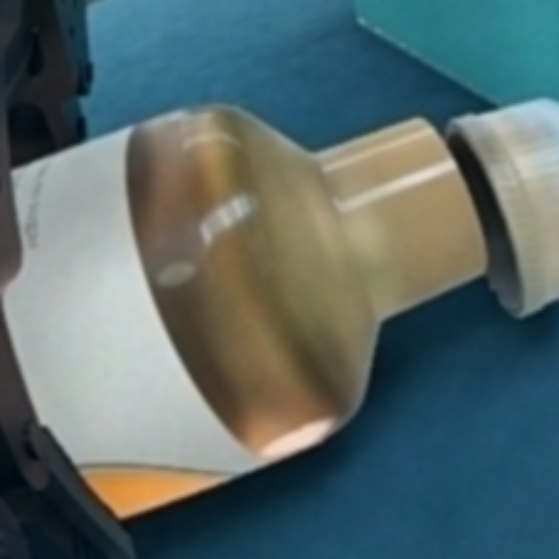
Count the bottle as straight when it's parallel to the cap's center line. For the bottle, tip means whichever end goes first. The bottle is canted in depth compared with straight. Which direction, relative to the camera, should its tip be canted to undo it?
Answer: Toward the camera
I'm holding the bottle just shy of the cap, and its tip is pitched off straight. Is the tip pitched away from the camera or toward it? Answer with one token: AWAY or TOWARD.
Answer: AWAY
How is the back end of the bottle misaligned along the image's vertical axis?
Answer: Tilted down
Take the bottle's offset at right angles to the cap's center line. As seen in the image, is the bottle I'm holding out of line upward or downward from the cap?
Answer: upward
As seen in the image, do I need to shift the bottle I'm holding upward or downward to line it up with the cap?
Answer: downward
